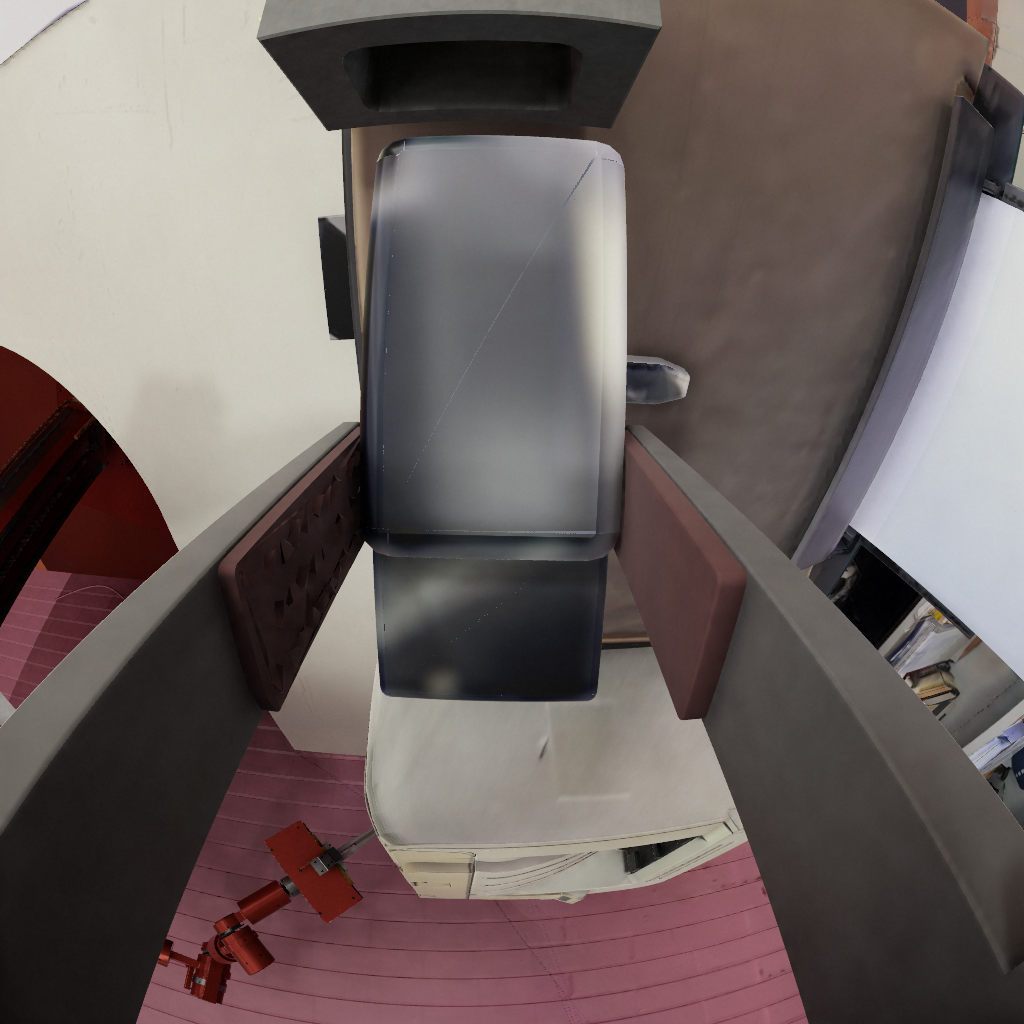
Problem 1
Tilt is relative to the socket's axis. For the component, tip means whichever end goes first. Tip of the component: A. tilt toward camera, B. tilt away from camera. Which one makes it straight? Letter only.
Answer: A

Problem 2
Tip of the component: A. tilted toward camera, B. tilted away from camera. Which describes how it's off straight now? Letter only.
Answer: B

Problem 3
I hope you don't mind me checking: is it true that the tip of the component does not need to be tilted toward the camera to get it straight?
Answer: No

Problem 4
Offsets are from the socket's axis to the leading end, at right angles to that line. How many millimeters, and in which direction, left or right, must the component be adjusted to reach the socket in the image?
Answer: 8.1 mm, left

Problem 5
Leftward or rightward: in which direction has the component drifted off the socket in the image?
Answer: Rightward
